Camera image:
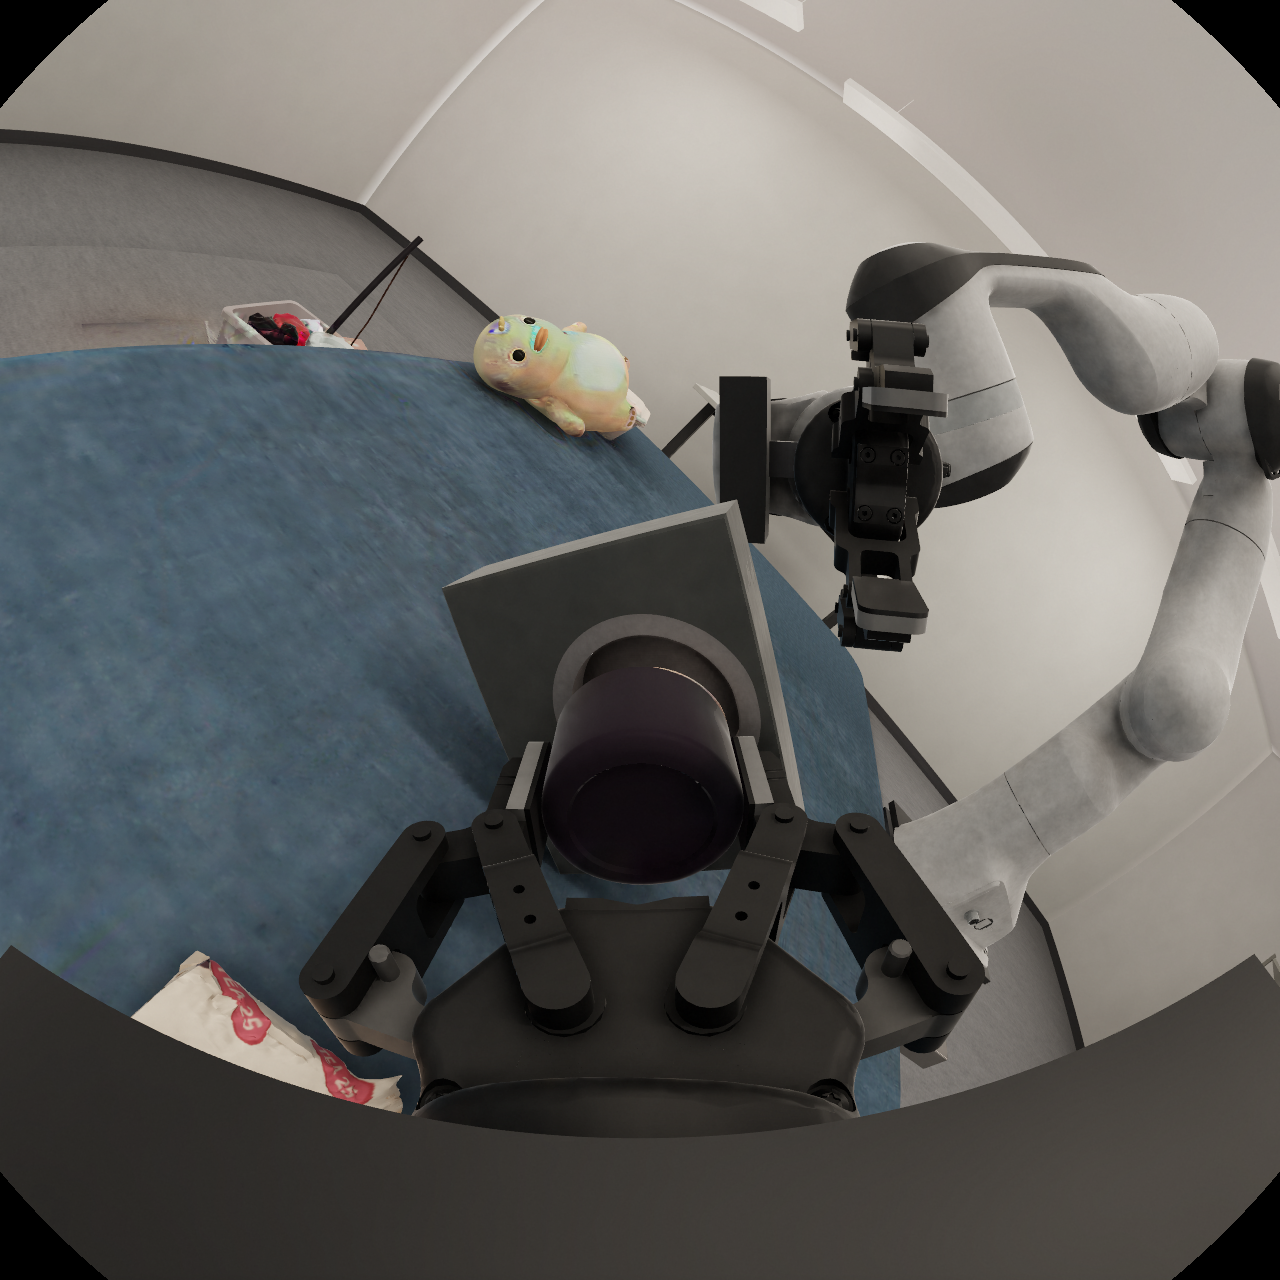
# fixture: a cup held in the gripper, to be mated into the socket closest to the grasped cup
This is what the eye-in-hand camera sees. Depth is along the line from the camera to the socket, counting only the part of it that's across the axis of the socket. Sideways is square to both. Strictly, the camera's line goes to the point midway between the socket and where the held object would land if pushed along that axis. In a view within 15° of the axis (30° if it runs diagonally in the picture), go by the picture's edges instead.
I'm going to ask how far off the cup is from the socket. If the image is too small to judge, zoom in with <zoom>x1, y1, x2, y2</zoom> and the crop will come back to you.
<zoom>580, 580, 880, 880</zoom>
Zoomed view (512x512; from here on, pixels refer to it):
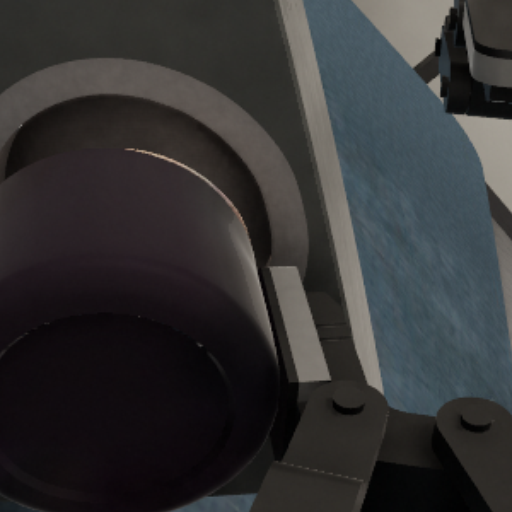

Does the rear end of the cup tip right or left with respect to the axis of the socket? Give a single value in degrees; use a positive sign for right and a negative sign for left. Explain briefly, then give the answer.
Leading end at [108, 276]
30 mm back along its center line: [108, 369]
If it were straight, that would be at [64, 364]
The difference has a component of 41.1 px right
At about 5.82 px/mm, that's 41.1 / 5.82 = 7.1 mm
Its rear end leans asin(7.1 / 30) = 14° that way, so its leading end points left
Answer: 14

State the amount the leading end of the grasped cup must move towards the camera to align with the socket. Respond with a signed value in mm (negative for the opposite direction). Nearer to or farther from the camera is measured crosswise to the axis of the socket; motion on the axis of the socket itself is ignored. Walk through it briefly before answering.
Leading end at [108, 276], socket at [124, 232]
Gap along the axis ≈ 10.7 mm
Pushed straight in, it lands at [122, 250]
Its miss has a component of 16.7 px farther from the camera
Scale that way ≈ 4.09 px/mm
Offset = 16.7 / 4.09 = 4.1 mm
Answer: 4.1
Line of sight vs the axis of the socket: 32 degrees
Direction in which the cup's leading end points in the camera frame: [0.01, -0.38, 0.93]
